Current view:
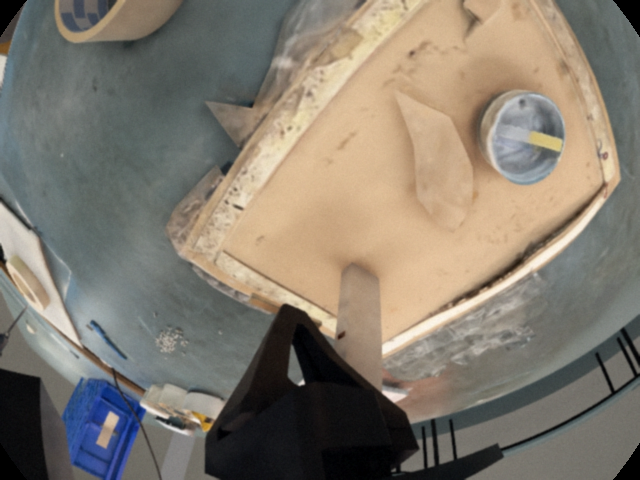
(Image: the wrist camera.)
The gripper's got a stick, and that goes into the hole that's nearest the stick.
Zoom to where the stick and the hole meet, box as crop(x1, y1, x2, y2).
crop(280, 290, 380, 390)
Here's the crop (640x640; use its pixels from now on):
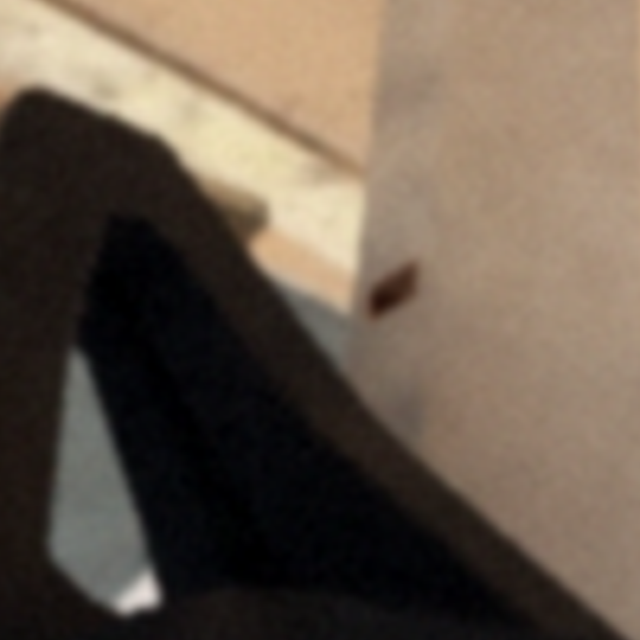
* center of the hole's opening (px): (392, 291)
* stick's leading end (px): (252, 229)
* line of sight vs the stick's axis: 58 deg
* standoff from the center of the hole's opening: 15.9 mm
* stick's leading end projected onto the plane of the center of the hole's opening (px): (393, 295)
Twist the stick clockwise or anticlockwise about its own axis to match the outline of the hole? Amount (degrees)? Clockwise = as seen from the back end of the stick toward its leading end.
Hard to tell from this view: somewhere between 22 deg clockwise and 26 deg anticlockwise. I'd look again from closer, or from another side.
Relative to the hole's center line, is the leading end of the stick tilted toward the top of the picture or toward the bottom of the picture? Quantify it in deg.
Hard to tell from this view: somewhere between 13 deg up and 15 deg down. A closer look or another angle would help.
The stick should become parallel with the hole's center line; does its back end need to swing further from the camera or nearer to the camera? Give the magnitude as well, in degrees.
Hard to tell from this view: somewhere between 3 deg nearer and 25 deg further. A closer look or another angle would help.
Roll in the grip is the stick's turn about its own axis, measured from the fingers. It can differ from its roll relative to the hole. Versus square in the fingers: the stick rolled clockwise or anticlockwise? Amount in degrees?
Unclear from this view: somewhere between 21 deg clockwise and 27 deg anticlockwise. I'd look again from closer, or from another side.
